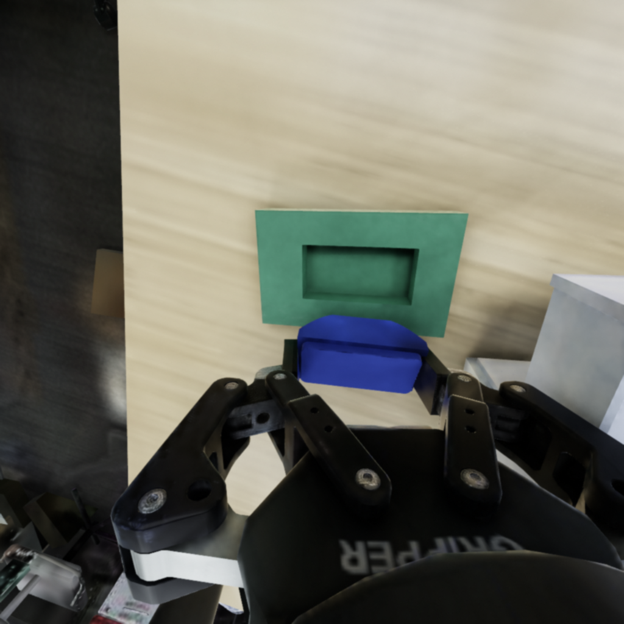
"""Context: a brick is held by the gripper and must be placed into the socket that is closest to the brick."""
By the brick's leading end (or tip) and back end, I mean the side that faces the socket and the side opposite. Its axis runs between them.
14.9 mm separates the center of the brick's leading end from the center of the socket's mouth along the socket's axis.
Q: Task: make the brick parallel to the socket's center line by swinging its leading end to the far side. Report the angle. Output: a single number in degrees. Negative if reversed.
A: 16

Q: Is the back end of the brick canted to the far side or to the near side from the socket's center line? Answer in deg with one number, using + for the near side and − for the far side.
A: -16

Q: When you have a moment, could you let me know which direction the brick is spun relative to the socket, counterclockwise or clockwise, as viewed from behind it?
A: Clockwise

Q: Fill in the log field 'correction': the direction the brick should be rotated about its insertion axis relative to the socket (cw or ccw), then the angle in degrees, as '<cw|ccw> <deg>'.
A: ccw 5

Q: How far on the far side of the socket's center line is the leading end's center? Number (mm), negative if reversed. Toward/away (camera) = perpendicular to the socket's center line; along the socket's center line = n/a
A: 33.5

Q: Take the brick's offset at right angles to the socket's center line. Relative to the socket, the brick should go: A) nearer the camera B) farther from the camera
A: A

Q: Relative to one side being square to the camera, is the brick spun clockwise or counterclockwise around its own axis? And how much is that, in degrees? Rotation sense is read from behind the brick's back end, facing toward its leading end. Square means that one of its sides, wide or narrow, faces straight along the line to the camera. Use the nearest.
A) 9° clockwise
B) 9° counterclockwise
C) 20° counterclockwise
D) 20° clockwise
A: A

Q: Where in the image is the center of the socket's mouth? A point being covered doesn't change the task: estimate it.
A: (357, 275)

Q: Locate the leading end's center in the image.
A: (357, 339)

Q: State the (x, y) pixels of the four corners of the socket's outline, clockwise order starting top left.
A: (302, 244), (419, 248), (411, 305), (302, 298)

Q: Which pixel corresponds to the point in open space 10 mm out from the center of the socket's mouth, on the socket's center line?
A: (356, 280)

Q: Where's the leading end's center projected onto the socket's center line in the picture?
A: (356, 282)

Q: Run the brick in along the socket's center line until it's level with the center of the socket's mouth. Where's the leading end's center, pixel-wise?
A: (357, 328)
